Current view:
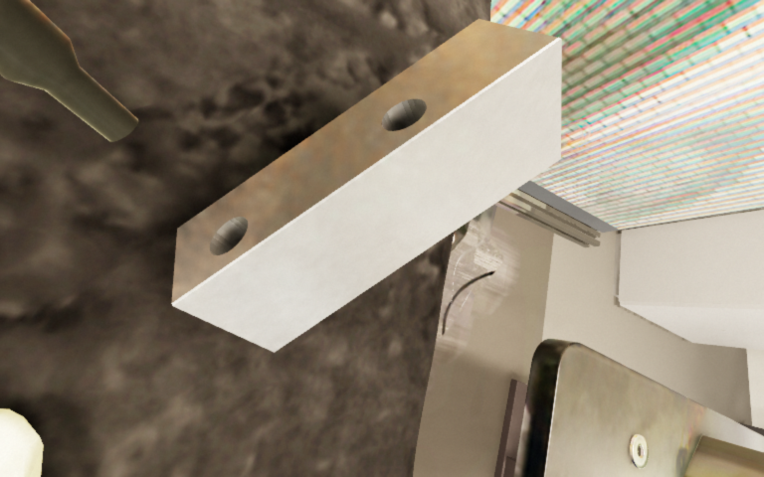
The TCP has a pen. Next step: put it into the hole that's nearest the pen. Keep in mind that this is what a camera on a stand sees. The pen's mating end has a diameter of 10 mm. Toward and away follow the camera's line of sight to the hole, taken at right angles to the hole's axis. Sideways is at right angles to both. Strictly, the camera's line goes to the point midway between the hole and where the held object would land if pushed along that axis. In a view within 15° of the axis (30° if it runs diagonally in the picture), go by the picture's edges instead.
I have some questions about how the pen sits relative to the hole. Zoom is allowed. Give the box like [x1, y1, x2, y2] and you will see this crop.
[10, 0, 380, 370]
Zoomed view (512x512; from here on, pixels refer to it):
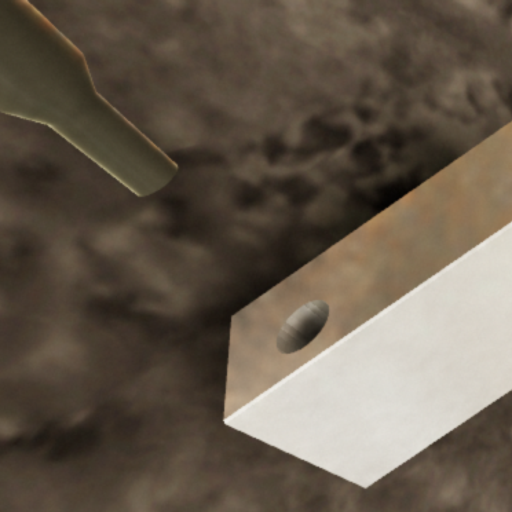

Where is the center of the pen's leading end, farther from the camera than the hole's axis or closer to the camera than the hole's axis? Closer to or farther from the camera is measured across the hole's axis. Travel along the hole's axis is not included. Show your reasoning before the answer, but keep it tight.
Leading end at (157, 179), hole at (302, 325)
Gap along the axis ≈ 27.1 mm
Pushed straight in, it lands at (313, 305)
Its miss has a component of 6.1 px farther from the camera
Scale that way ≈ 2.97 px/mm
Offset = 6.1 / 2.97 = 2.1 mm
=> farther

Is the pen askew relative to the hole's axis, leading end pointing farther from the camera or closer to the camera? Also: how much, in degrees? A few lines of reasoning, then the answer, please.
If it were straight, the pen would be seen about 81° from end-on
It's seen about 72° from end-on
Its rear end leans 81 - 72 = 9° closer to the camera, so its leading end points farther from the camera
=> 9° farther

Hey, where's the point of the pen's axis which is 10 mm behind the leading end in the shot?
(72, 107)

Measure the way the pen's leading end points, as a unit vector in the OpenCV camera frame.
[0.28, 0.51, 0.81]

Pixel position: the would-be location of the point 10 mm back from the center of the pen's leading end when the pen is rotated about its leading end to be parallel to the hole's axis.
(68, 107)

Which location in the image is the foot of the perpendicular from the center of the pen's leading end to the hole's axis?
(136, 201)
